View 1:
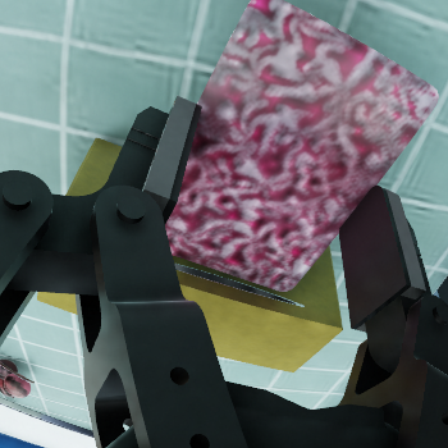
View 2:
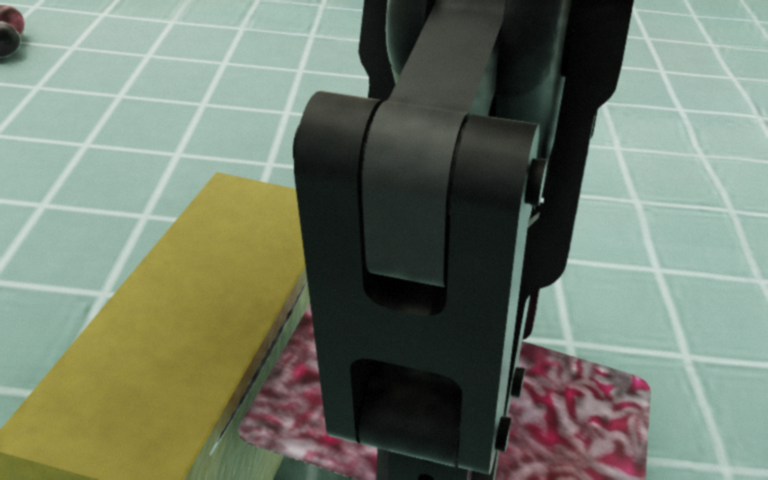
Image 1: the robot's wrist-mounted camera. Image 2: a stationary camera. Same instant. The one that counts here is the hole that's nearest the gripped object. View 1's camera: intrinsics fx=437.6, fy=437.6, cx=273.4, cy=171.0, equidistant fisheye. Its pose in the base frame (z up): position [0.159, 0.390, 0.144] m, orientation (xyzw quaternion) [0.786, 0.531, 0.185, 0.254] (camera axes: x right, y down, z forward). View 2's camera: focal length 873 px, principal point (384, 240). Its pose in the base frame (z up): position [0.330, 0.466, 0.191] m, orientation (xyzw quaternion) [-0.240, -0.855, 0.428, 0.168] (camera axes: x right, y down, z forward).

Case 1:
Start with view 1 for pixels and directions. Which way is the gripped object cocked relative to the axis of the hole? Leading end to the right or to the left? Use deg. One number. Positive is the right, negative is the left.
0

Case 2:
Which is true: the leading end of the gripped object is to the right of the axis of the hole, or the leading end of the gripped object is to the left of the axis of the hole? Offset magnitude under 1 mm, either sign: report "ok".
left

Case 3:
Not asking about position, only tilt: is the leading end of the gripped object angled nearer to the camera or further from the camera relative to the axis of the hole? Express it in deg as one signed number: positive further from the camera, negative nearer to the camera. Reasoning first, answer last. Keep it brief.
If it were straight, the gripped object would be seen about 43° from end-on
It's seen about 47° from end-on
Its rear end leans 47 - 43 = 4° further from the camera, so its leading end points nearer to the camera
So: -4

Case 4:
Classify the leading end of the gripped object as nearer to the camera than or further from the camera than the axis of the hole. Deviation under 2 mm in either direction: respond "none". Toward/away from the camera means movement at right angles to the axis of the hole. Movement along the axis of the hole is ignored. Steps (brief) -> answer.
View 1: leading end at (214, 269), hole at (219, 279)
View 2: leading end at (281, 352), hole at (268, 353)
Let g be the gap along the axis, d the offset away from view 1's camera, and s the offset to the right in view 1
s ≈ -3.4 mm
In view 1 it looks 1.8 mm out along the axis: 0.68 g + 0.74 d + 0.01 s = 1.8
In view 2 it looks 3.0 mm out along the axis: 0.97 g + 0.1 d - 0.23 s = 3.0
Solving: g = 2.2 mm, d = 0.4 mm
So: none
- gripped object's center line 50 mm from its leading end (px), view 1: (287, 154)
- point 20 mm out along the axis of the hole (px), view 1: (244, 243)
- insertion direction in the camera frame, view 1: [-0.45, 0.72, 0.52]
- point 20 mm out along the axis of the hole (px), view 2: (350, 373)
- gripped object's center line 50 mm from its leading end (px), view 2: (487, 417)
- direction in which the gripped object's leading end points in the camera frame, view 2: [-0.95, -0.28, 0.15]
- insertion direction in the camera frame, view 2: [-0.96, -0.21, 0.16]
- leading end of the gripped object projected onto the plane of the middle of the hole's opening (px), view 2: (272, 350)
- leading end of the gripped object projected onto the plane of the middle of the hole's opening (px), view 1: (211, 273)
